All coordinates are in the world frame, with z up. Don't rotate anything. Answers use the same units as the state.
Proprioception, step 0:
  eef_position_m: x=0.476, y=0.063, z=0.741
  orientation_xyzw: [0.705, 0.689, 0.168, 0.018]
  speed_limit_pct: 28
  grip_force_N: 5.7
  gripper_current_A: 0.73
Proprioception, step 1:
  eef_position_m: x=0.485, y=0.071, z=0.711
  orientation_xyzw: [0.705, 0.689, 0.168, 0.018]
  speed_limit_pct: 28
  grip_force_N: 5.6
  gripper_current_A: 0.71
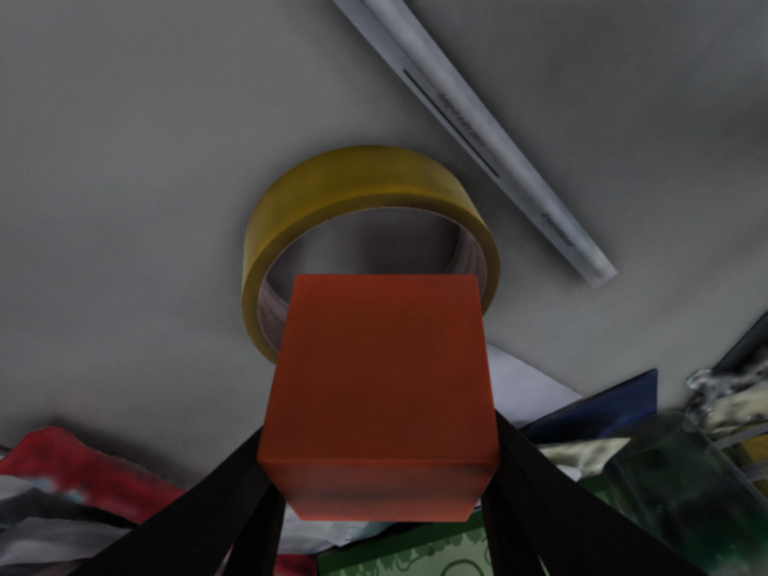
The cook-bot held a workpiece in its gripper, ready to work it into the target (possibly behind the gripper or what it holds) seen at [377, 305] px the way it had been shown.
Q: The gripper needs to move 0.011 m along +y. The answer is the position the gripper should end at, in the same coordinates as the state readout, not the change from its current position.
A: x=0.485, y=0.082, z=0.711

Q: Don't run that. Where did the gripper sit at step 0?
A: x=0.476, y=0.063, z=0.741
